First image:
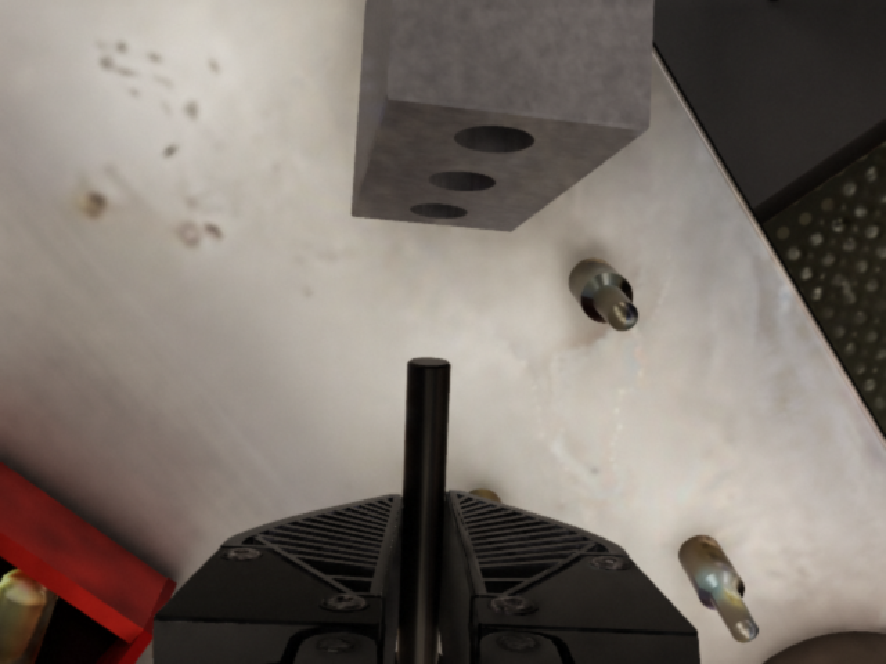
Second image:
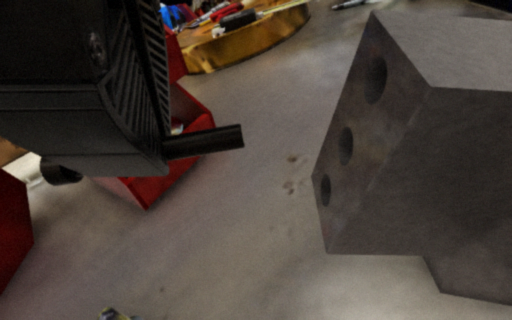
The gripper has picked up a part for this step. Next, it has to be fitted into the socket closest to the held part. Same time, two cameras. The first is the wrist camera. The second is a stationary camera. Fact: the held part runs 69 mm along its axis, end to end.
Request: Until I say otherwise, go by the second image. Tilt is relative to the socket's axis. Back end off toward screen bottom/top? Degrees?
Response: Toward screen bottom, 13°
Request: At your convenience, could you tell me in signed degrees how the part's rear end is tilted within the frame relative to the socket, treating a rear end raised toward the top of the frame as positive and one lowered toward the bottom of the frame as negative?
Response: -13°
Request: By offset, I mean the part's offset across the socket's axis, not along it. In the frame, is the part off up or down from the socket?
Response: up
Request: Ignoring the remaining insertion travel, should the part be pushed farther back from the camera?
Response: No.
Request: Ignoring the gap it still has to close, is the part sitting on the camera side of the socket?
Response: No
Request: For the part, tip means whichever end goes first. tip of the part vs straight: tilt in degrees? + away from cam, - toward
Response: -7°
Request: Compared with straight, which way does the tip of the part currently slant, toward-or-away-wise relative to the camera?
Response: Toward the camera
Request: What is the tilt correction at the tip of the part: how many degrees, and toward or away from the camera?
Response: 7° away from the camera
